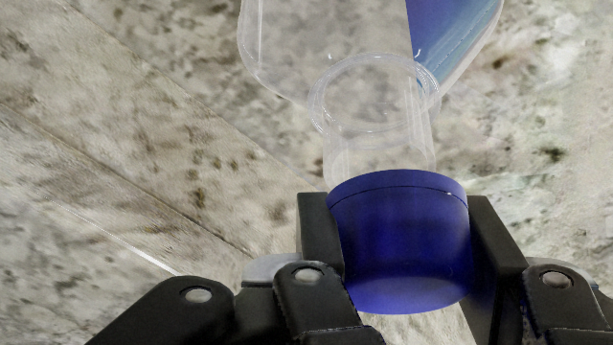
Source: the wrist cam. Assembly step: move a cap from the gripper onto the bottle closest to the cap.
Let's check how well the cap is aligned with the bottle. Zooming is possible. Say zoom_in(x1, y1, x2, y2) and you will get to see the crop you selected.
zoom_in(310, 90, 560, 340)
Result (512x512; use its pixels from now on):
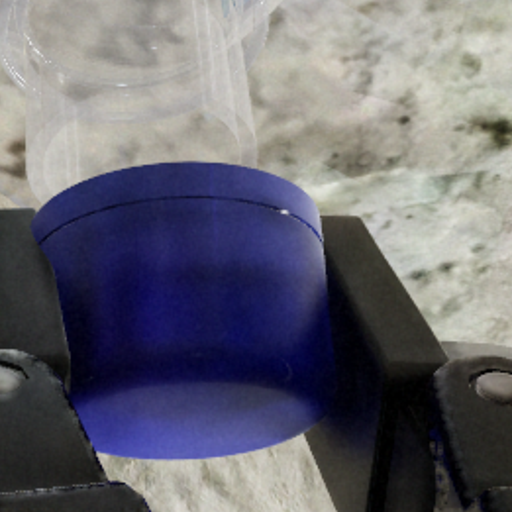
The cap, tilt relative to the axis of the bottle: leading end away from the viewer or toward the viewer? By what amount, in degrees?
toward, 12°
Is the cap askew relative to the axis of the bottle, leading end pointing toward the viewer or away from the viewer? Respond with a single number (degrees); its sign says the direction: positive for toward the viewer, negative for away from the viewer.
+12
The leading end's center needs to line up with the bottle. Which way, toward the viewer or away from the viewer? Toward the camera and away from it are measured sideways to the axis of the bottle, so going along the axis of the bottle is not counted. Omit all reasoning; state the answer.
toward
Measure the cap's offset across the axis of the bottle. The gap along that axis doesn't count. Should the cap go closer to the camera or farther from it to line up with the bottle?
Closer
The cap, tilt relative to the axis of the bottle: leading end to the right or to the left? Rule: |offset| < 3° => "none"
none
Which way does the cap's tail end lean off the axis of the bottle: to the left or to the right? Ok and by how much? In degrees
left, 1°
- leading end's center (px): x=172, y=228
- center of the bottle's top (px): x=141, y=165
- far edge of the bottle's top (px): x=148, y=236
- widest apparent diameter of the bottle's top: 231 px
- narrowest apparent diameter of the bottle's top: 148 px
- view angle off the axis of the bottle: 50°
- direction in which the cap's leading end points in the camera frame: [-0.01, -0.88, 0.47]
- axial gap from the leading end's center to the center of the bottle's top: 6 mm
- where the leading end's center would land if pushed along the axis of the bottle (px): x=168, y=184
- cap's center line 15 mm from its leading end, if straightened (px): x=184, y=344
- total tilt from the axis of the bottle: 12°
